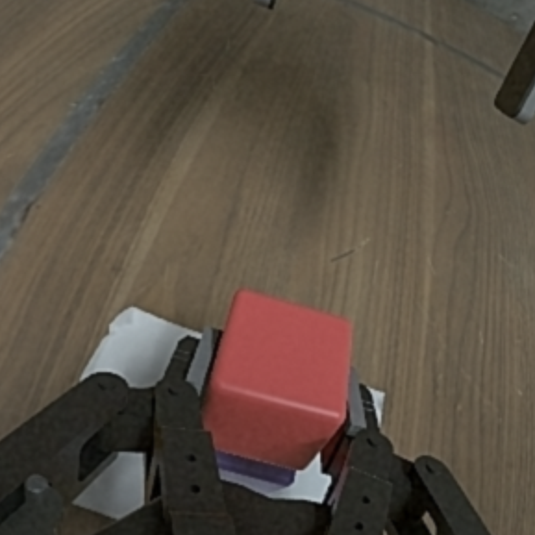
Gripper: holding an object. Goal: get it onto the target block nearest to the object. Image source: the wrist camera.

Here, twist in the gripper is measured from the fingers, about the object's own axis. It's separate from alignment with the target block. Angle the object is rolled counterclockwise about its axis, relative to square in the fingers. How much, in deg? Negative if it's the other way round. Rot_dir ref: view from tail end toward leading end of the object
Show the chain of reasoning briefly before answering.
Across its leading end, its midline runs from (206, 397) to (310, 425)
Square in the fingers, that would run from (206, 397) to (310, 425)
So it's rolled about 0°
So: 0
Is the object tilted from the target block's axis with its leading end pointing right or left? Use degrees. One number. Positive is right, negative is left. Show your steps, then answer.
Leading end at (258, 412)
30 mm back along its center line: (279, 368)
If it were straight, that would be at (283, 386)
The difference has a component of 2.7 px left
At about 2.96 px/mm, that's 2.7 / 2.96 = 0.9 mm
Its tail end leans asin(0.9 / 30) = 2° that way, so its leading end points right
So: 2
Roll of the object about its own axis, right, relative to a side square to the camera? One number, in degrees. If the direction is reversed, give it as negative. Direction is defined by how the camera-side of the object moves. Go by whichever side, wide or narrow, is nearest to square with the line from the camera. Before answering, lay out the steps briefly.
Across its leading end, its midline runs from (206, 397) to (310, 425)
Square to the camera, that would run from (210, 388) to (307, 435)
So it's rolled about 12° right
So: 12
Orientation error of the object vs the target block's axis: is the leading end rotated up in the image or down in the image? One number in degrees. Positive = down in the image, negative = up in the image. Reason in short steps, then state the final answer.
Leading end at (258, 412)
30 mm back along its center line: (279, 368)
If it were straight, that would be at (283, 386)
The difference has a component of 18.1 px up in the image
At about 2.88 px/mm, that's 18.1 / 2.88 = 6.3 mm
Its tail end leans asin(6.3 / 30) = 12° that way, so its leading end points down in the image
So: 12
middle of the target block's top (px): (256, 424)
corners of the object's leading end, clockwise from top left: (218, 355), (315, 382), (303, 473), (193, 445)
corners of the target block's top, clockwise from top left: (221, 365), (311, 394), (293, 485), (195, 457)
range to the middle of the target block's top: 20.3 cm
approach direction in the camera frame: [-0.28, 0.44, 0.85]
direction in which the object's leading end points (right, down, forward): [-0.24, 0.62, 0.74]
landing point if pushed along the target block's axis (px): (249, 422)
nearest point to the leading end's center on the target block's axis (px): (266, 415)
